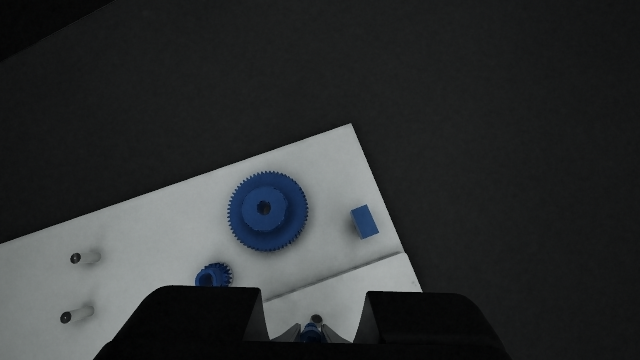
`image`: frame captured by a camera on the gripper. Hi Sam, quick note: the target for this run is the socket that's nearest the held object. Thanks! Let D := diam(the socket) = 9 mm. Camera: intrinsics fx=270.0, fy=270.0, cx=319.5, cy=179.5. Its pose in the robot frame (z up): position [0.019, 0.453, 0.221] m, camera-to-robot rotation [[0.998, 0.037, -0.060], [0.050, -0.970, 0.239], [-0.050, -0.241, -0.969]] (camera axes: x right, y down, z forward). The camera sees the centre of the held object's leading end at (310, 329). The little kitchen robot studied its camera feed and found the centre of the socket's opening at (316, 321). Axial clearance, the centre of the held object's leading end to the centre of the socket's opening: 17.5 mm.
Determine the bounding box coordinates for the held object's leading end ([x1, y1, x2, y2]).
[304, 322, 317, 337]
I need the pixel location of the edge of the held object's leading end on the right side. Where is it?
(317, 329)
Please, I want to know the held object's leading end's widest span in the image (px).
15
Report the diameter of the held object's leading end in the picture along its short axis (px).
13
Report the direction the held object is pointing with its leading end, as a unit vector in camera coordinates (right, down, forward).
[-0.02, 0.29, 0.96]
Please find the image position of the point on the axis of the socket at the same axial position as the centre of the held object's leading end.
(314, 329)
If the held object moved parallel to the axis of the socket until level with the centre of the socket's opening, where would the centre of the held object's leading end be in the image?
(312, 322)
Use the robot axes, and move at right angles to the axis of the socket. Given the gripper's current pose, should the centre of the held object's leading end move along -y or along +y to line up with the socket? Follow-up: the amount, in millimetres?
0.3 mm +y
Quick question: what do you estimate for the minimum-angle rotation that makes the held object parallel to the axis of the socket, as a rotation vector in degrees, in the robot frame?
[3, -4, 0]
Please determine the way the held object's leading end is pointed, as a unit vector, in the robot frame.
[-0.07, -0.05, -1.00]
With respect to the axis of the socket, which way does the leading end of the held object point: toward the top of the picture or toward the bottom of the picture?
down
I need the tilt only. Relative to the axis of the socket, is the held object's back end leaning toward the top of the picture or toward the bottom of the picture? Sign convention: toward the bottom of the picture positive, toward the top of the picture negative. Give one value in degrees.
-3
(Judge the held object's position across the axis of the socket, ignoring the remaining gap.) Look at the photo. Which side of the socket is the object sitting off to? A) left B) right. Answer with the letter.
A
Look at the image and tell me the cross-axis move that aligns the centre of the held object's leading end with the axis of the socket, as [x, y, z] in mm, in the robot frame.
[2.1, 0.3, 0.0]
